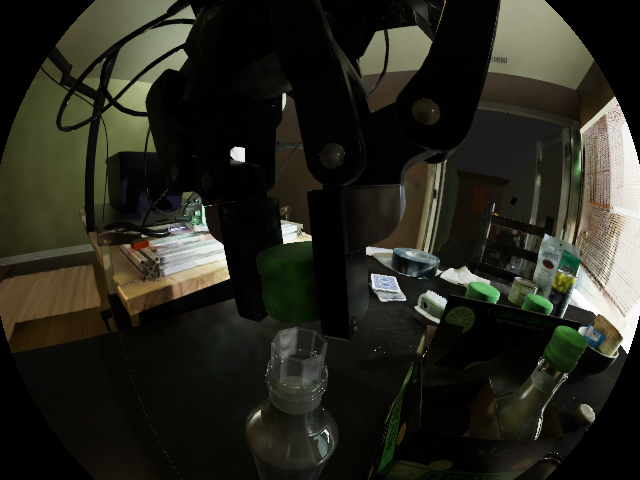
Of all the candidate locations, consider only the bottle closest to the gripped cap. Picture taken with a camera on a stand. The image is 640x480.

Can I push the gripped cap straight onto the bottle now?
Not yet. Swing the gripped cap's back end 11 degrees to the right and 2 degrees nearer to the camera, pivoting on its leading end. Then push it straight on.
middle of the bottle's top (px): (299, 343)
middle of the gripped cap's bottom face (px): (304, 302)
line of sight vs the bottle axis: 50 degrees

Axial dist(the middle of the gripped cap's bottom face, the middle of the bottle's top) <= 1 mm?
no
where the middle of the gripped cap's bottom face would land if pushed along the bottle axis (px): (300, 343)
